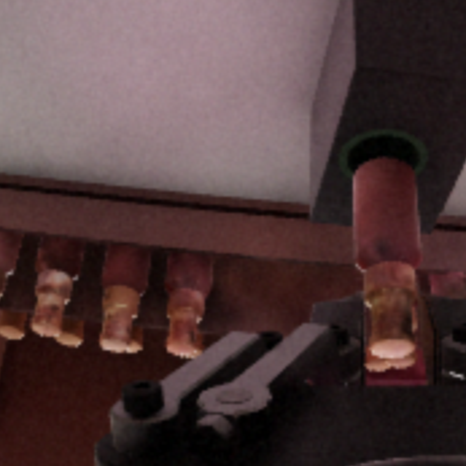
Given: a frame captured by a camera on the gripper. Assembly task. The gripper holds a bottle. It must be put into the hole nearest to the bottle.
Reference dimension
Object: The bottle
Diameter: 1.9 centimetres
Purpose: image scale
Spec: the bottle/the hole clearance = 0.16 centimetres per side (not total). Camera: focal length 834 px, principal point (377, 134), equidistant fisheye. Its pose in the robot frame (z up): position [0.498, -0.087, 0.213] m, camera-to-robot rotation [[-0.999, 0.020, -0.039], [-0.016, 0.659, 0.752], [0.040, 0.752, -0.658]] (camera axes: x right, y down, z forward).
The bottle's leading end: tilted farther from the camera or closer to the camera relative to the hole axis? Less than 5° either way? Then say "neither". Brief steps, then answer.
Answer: Leading end at (384, 173)
50 mm back along its center line: (392, 322)
If it were straight, that would be at (392, 319)
The difference has a component of 4.0 px farther from the camera
At about 1.74 px/mm, that's 4.0 / 1.74 = 2.3 mm
Its tail end leans asin(2.3 / 50) = 3° that way, so its leading end points closer to the camera
Final answer: neither
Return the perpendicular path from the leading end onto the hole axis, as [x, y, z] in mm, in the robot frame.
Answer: [0.1, -2.0, 0.0]
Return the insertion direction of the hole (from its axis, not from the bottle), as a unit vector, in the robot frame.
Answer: [0.00, 0.00, -1.00]
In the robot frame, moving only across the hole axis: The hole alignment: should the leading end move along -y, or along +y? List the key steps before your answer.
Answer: Move right ≈ 0.0 mm, along [-1.00, -0.06, 0.00]
Move farther from the camera ≈ -2.0 mm, along [-0.06, 1.00, 0.00]
y: 0.0 × -0.06 + -2.0 × 1.0 = -2.0 mm
Final answer: -y
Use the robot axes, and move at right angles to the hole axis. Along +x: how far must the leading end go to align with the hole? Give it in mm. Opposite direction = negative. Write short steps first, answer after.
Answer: Move right ≈ 0.0 mm, along [-1.00, -0.06, 0.00]
Move farther from the camera ≈ -2.0 mm, along [-0.06, 1.00, 0.00]
x: 0.0 × -1.0 + -2.0 × -0.06 = 0.1 mm
Final answer: 0.1
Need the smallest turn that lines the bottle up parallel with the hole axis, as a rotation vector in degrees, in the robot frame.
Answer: [3, 0, 0]
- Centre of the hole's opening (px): (383, 159)
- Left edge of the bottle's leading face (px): (353, 175)
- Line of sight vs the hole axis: 51°
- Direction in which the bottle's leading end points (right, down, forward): [-0.04, -0.78, 0.62]
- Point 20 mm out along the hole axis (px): (386, 212)
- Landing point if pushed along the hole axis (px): (383, 163)
